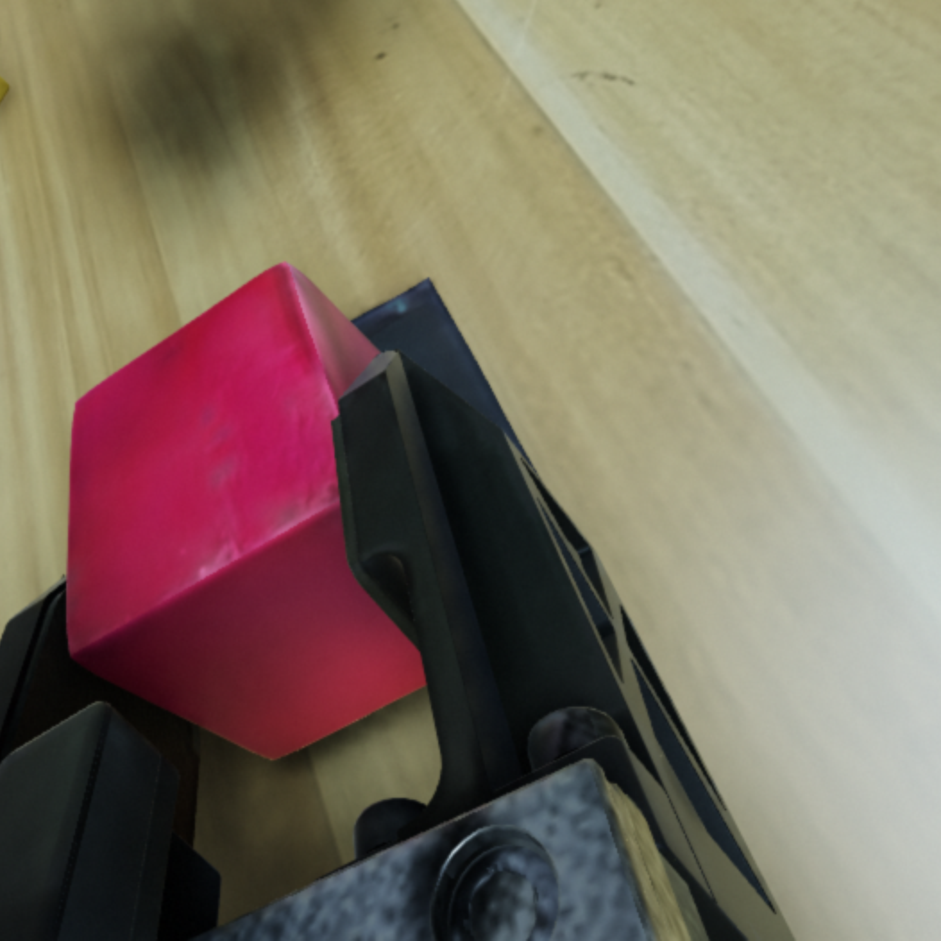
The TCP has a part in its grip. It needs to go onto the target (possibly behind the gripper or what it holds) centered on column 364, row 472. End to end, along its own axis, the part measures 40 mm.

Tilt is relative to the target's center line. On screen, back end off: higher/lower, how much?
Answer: Higher, 8°
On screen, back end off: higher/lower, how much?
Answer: Higher, 8°
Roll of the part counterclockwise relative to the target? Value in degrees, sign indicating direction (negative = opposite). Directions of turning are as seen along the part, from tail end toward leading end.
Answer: 1
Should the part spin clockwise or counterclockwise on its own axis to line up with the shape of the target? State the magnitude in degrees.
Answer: 1 degree clockwise
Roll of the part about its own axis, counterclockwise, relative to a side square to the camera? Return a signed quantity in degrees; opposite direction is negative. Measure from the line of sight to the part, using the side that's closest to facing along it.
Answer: -31
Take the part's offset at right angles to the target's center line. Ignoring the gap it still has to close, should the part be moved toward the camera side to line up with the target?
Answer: No
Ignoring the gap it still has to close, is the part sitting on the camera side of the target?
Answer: Yes
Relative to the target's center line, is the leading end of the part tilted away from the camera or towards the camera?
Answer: towards
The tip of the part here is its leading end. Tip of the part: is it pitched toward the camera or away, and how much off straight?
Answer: Toward, 13°
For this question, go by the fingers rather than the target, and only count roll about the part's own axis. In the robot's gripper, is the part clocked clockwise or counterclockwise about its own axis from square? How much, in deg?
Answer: 0 degrees
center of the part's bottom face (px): (361, 569)
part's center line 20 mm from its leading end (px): (283, 508)
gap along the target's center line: 8.2 mm
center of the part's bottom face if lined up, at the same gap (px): (342, 459)
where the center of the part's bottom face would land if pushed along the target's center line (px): (383, 579)
